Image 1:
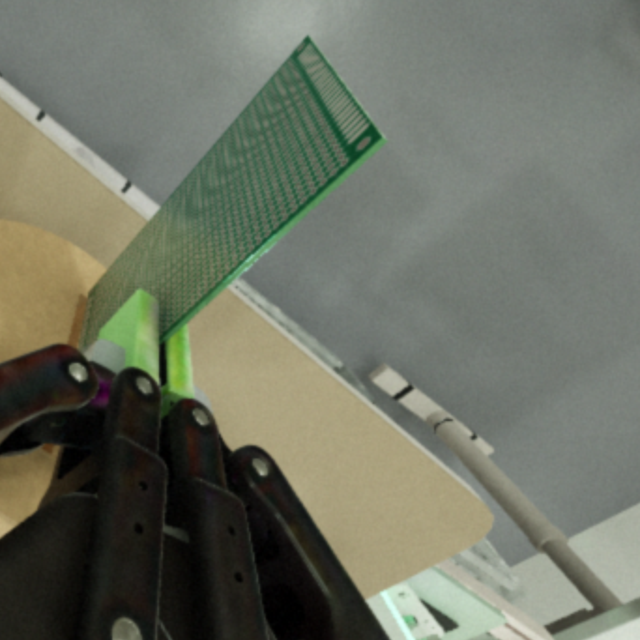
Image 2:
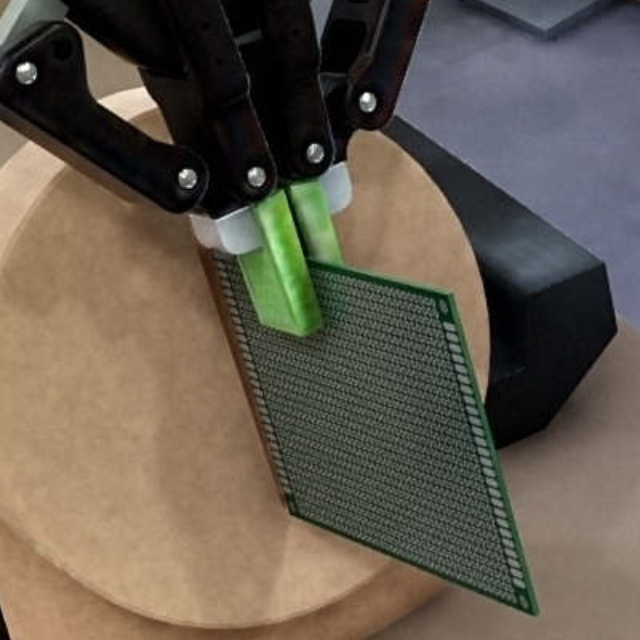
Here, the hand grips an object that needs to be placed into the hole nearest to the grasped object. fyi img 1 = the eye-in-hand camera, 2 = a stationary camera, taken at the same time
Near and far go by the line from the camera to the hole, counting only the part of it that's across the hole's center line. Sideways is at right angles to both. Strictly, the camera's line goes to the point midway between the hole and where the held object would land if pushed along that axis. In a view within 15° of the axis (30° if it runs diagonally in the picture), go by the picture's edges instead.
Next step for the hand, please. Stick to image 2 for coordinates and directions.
Swing the object's back end 7° to the near side, pivoting on its leading end. Shift the object 2 mm toward the top of the picture and 1 mm to the near side. Then push it straight in.
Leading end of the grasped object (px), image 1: [78, 352]
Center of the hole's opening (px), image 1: [67, 363]
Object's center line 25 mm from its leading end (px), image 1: [115, 313]
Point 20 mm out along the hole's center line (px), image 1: [100, 339]
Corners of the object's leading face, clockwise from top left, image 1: [88, 291], [91, 293], [64, 433], [60, 431]
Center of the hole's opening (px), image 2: [243, 362]
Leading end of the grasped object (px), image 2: [251, 375]
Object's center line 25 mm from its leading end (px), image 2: [296, 390]
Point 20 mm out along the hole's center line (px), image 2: [269, 372]
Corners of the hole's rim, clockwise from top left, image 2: [186, 217], [202, 211], [299, 503], [283, 509]
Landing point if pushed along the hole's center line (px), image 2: [244, 373]
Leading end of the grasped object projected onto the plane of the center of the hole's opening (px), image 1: [70, 359]
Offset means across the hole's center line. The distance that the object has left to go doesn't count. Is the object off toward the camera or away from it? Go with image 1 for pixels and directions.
away
